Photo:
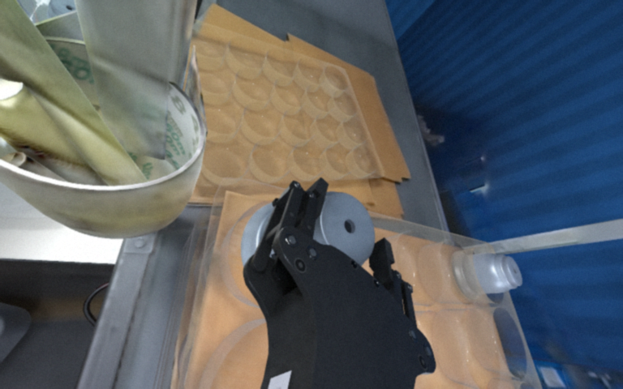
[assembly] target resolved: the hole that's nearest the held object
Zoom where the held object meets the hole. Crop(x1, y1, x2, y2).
crop(230, 150, 420, 340)
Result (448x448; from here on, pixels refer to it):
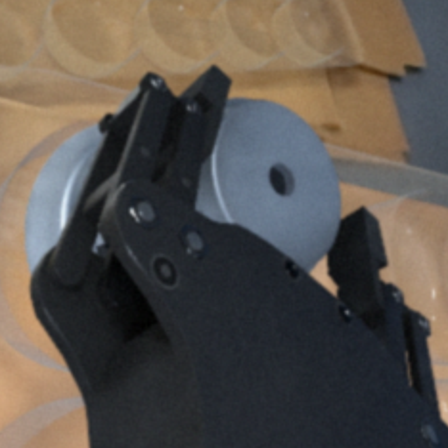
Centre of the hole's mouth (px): (127, 236)
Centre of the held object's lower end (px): (139, 231)
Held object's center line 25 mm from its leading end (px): (173, 219)
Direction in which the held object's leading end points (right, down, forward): [-0.56, 0.36, 0.75]
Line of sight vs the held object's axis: 31 degrees
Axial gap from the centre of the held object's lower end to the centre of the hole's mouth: 2 mm
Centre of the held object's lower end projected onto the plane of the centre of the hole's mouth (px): (137, 232)
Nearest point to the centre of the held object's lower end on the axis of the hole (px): (129, 236)
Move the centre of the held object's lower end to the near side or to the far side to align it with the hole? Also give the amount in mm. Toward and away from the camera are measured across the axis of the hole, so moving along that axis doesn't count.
Near side, 4 mm
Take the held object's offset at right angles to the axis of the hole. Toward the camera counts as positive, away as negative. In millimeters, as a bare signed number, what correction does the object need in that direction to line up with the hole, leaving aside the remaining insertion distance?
4
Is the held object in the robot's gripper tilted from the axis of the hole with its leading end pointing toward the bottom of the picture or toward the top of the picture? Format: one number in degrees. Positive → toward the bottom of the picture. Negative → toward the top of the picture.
0
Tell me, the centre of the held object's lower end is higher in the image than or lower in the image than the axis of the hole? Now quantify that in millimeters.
0 mm
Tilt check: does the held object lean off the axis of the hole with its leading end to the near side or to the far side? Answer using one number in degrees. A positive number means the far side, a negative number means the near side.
-1
